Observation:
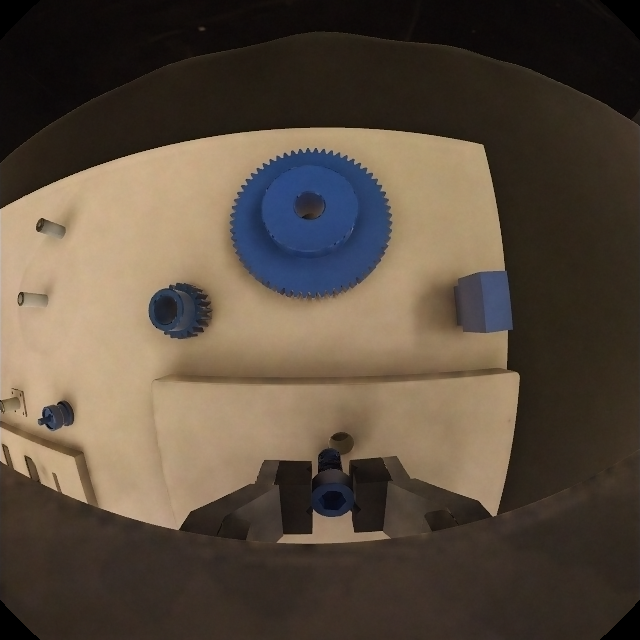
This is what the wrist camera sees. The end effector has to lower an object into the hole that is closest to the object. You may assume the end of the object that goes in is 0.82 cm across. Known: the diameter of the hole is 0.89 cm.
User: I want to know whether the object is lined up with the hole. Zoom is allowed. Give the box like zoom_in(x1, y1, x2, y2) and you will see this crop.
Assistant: zoom_in(280, 410, 380, 510)
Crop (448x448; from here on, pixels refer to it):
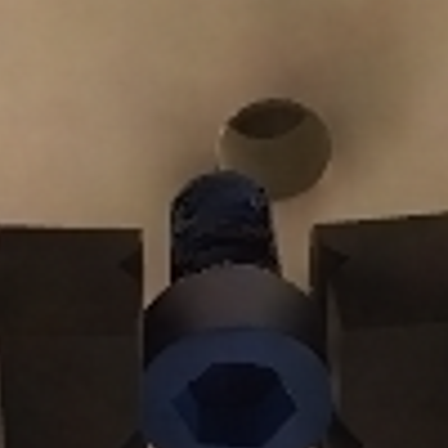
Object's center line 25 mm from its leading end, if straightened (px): [231, 375]
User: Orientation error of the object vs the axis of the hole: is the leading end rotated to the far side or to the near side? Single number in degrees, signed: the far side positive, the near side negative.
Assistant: -1
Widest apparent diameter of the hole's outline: 111 px
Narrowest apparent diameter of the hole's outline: 98 px
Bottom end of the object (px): [220, 212]
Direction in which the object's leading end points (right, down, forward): [0.00, 0.00, 1.00]
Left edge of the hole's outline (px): [218, 158]
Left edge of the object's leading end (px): [169, 218]
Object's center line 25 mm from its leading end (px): [230, 379]
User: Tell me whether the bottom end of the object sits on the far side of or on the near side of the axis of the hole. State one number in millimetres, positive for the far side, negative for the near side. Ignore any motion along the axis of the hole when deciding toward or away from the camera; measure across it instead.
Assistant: 4.2
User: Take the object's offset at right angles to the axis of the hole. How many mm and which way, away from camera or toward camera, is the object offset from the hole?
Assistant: 4.2 mm away from the camera.
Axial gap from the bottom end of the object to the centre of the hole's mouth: 1.7 mm
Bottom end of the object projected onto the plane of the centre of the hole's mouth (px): [219, 203]
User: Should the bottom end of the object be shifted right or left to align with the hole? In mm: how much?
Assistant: Right, 4.9 mm
